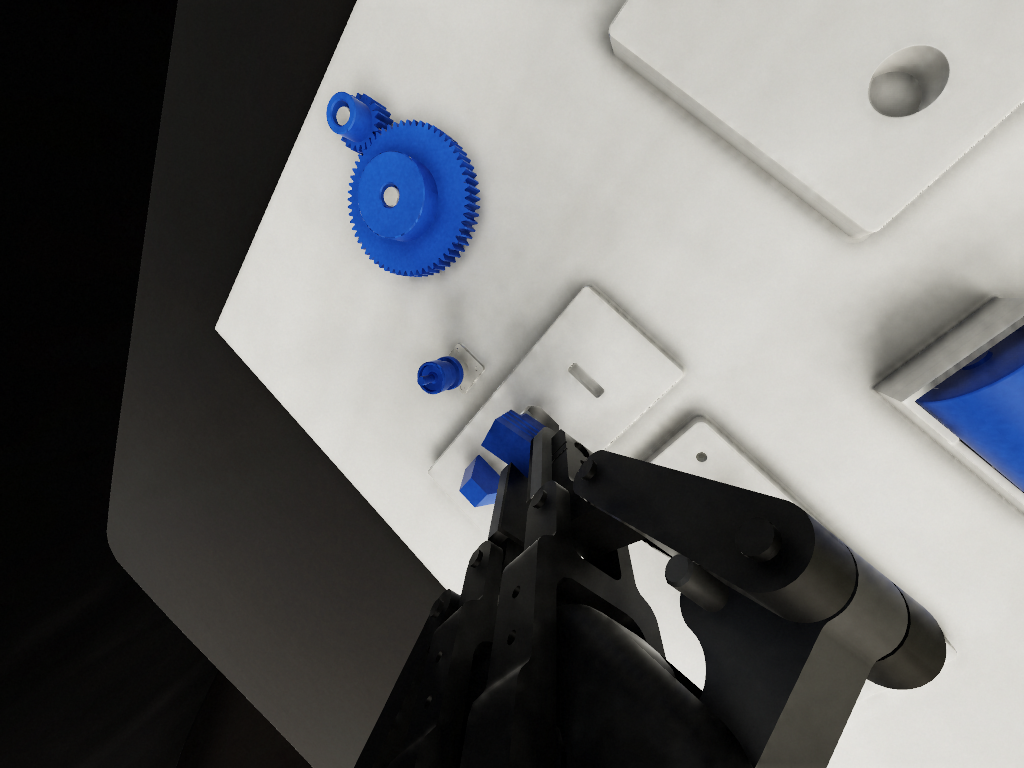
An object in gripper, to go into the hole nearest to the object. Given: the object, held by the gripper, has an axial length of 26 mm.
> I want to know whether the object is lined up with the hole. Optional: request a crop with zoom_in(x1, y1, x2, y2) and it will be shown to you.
zoom_in(480, 380, 580, 480)
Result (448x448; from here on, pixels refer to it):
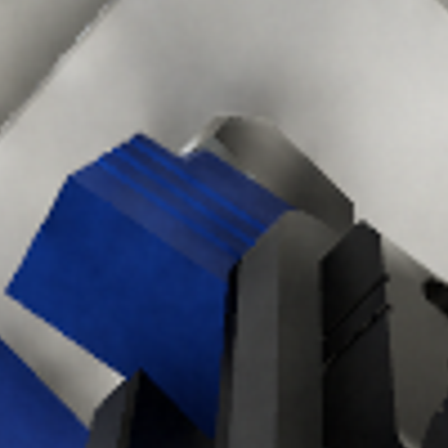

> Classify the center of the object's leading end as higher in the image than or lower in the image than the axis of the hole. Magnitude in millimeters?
1.8 mm lower

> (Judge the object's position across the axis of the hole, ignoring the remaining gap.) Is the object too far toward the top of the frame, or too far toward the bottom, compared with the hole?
Too far toward the bottom

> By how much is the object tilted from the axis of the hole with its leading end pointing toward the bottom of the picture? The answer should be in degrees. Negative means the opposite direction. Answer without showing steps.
0

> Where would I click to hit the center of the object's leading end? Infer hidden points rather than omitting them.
[241, 220]

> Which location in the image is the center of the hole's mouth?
[274, 196]

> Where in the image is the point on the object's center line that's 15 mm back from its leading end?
[185, 267]

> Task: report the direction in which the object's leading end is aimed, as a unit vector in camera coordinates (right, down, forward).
[0.37, -0.17, 0.91]

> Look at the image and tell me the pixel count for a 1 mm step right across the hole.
10.2

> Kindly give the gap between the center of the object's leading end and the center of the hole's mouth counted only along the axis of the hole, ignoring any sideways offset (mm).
2.9

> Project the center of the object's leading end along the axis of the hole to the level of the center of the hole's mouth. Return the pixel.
[251, 211]
